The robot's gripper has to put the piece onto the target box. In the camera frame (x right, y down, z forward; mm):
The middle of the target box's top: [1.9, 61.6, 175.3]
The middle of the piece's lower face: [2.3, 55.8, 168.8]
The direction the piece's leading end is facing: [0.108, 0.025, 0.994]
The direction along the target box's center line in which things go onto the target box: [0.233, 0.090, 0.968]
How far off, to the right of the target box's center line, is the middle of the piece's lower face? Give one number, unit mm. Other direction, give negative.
2.0

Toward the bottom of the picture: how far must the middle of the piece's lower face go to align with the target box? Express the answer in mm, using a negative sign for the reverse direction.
5.3

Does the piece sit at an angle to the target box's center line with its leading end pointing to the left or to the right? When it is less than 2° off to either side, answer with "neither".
left

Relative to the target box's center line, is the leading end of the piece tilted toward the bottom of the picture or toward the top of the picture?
up
